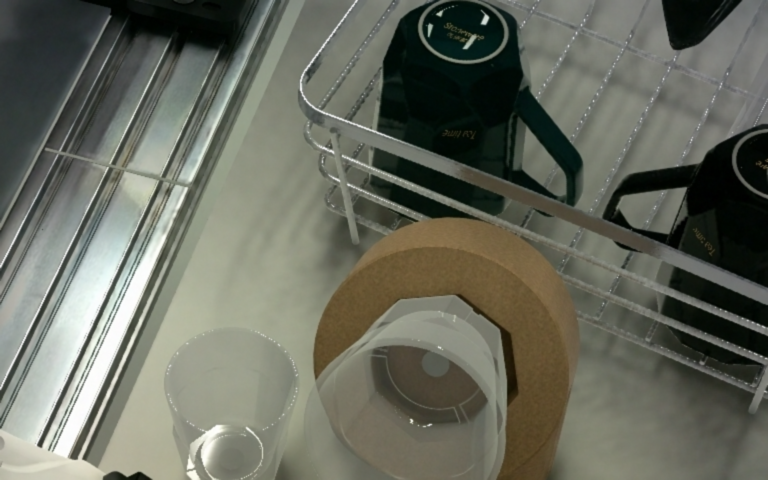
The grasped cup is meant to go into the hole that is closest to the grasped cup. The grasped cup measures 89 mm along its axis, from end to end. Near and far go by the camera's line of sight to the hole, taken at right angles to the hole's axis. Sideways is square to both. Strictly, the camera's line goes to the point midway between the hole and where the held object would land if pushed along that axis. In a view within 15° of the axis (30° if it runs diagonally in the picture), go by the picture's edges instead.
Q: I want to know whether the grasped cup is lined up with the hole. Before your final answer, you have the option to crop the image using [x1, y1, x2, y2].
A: [280, 150, 610, 480]
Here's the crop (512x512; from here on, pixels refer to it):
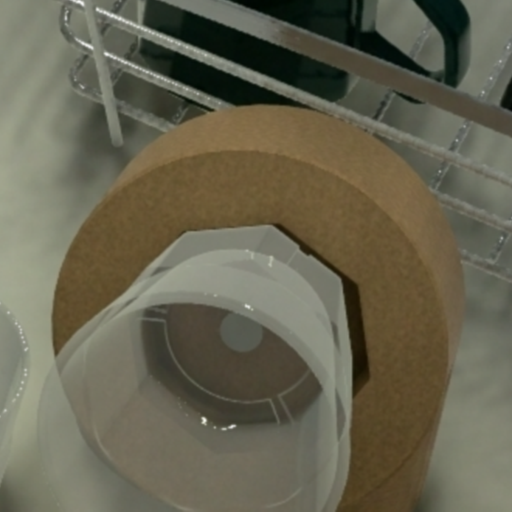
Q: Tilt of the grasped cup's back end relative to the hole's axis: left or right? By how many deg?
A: 1° right
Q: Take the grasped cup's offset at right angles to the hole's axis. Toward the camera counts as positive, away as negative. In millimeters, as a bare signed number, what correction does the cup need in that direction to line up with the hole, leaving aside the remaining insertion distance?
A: -4.1
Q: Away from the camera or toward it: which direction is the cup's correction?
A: Away from the camera.
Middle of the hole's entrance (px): [247, 340]
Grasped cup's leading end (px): [243, 326]
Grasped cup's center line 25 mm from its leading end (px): [229, 357]
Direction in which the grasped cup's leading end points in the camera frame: [0.18, -0.29, 0.94]
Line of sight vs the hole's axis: 22°
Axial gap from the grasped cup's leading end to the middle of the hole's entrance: 2.4 mm
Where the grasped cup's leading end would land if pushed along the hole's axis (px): [244, 324]
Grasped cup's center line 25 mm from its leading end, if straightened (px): [228, 355]
